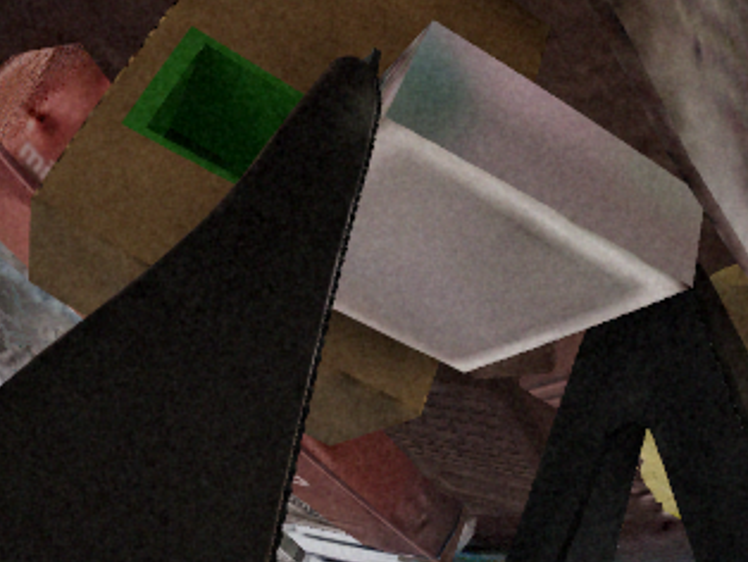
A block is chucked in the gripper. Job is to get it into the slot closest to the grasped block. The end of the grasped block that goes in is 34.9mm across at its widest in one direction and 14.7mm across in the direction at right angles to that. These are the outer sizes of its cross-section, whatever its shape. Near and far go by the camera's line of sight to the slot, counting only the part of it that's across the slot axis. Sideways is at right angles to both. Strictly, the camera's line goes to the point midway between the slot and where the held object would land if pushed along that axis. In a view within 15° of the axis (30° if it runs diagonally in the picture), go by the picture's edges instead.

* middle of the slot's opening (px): (287, 150)
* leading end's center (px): (373, 282)
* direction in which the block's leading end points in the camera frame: [-0.49, 0.36, 0.79]
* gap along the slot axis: 0.0 mm
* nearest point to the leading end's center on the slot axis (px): (287, 150)
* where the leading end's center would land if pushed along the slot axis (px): (373, 283)
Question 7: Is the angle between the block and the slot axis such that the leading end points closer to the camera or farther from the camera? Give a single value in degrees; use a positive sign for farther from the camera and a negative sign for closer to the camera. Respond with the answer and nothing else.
1
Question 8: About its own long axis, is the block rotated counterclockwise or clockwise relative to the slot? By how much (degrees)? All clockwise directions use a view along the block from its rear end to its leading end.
clockwise, 1°
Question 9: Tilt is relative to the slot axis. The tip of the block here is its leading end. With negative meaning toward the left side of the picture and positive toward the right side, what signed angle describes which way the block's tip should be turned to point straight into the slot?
+2°
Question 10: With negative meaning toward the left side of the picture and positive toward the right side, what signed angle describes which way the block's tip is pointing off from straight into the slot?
-2°
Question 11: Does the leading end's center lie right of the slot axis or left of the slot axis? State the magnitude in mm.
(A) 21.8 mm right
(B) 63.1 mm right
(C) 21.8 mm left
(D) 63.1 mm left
A
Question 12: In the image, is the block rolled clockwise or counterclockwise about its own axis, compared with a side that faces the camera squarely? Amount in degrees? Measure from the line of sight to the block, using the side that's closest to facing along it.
counterclockwise, 30°
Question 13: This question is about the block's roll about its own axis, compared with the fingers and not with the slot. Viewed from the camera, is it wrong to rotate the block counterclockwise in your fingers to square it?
No
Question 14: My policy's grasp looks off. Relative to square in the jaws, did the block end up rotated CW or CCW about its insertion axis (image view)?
CW
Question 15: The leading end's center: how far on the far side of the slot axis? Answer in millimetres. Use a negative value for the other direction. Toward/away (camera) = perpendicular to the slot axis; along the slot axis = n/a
-5.8
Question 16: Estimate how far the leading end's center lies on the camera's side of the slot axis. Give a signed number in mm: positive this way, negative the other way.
5.8
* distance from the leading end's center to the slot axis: 22.5 mm
